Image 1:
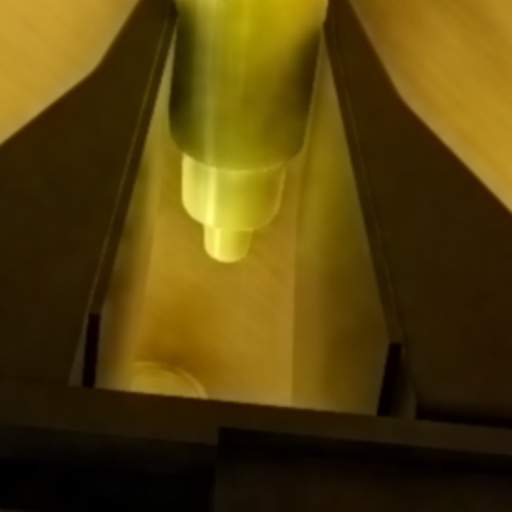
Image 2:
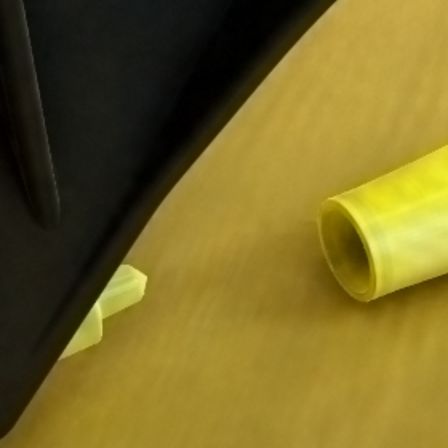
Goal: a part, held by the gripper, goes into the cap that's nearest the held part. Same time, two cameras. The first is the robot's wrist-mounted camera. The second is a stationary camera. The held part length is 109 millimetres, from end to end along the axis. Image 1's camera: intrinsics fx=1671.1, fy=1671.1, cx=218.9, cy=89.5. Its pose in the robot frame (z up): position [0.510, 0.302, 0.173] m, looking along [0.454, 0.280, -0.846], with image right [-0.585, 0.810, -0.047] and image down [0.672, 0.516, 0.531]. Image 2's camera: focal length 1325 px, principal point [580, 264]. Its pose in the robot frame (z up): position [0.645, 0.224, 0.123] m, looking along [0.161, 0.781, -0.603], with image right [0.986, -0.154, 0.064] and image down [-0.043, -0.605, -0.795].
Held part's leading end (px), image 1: [225, 261]
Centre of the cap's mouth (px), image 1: [149, 400]
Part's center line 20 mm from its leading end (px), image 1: [237, 125]
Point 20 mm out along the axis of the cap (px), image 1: [159, 281]
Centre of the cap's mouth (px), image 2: [345, 251]
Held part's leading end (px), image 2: [147, 276]
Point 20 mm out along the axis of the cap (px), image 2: [216, 302]
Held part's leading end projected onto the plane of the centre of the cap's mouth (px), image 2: [316, 213]
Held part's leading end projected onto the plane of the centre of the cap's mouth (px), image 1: [207, 417]

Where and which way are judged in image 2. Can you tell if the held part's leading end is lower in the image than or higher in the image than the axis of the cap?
Higher

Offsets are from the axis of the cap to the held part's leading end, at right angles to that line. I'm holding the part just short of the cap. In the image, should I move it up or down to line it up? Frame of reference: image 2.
down

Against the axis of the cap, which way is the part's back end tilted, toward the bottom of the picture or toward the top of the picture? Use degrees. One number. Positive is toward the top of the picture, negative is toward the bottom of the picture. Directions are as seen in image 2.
0

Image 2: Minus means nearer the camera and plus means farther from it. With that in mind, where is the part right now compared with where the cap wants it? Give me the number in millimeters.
+4.7 mm

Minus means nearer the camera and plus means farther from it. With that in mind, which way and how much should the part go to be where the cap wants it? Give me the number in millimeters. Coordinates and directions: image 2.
-4.7 mm

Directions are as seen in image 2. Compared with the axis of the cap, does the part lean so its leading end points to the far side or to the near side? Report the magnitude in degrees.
Far side, 1°
